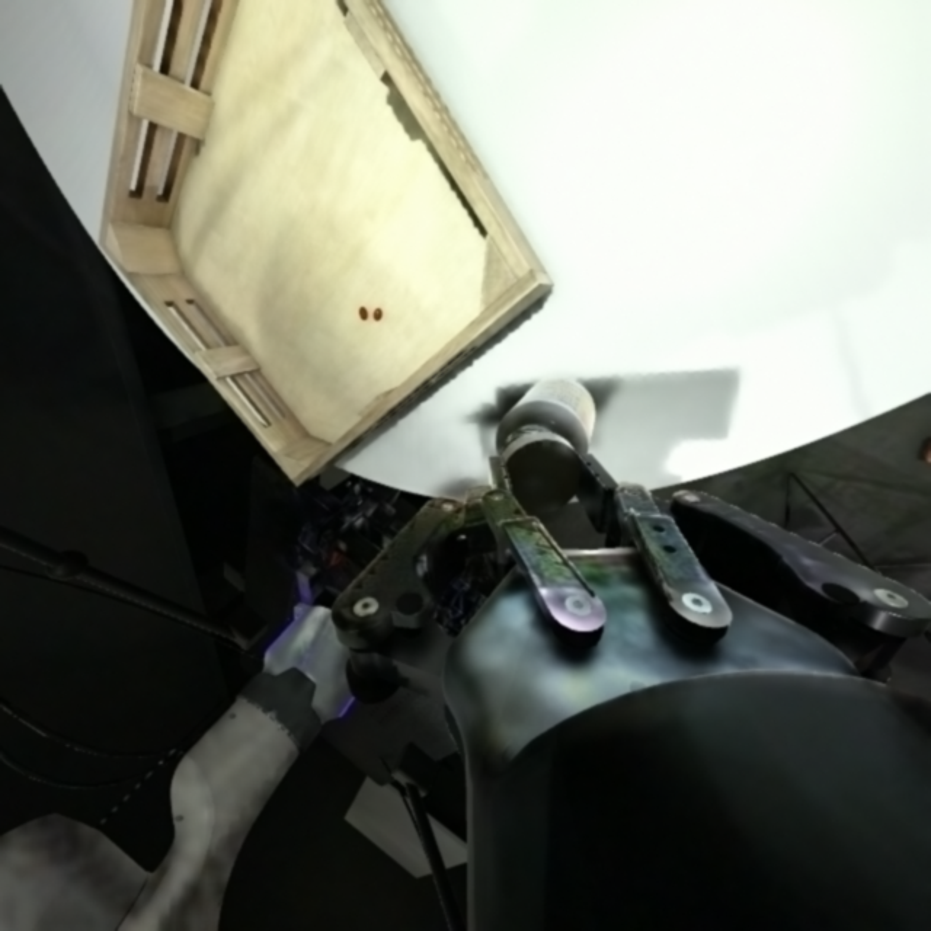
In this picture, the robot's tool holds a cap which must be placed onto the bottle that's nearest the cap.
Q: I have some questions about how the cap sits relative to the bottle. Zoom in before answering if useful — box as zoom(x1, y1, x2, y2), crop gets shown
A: zoom(480, 370, 630, 520)
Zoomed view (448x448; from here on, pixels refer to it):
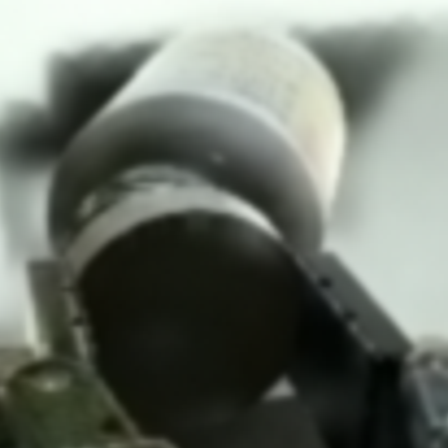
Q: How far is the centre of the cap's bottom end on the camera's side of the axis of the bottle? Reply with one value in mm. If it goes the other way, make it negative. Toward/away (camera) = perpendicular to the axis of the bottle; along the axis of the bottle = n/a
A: 6
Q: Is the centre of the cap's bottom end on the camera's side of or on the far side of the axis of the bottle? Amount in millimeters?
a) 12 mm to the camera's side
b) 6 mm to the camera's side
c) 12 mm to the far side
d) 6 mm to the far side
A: b
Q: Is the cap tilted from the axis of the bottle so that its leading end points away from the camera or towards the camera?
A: Away
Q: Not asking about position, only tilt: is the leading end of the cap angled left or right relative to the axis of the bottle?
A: Left
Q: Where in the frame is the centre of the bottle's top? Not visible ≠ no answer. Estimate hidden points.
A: (147, 284)
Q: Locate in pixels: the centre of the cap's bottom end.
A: (172, 297)
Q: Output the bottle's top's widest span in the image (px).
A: 193 px
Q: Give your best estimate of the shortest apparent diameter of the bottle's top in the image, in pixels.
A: 166 px
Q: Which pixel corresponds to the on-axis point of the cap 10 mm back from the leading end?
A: (184, 323)
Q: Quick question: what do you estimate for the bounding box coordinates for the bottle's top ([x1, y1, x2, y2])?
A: [58, 196, 244, 366]
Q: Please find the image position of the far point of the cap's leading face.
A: (129, 395)
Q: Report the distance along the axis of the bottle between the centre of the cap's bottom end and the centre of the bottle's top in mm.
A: 10 mm
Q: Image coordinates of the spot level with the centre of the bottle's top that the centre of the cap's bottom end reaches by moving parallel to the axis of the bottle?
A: (184, 271)
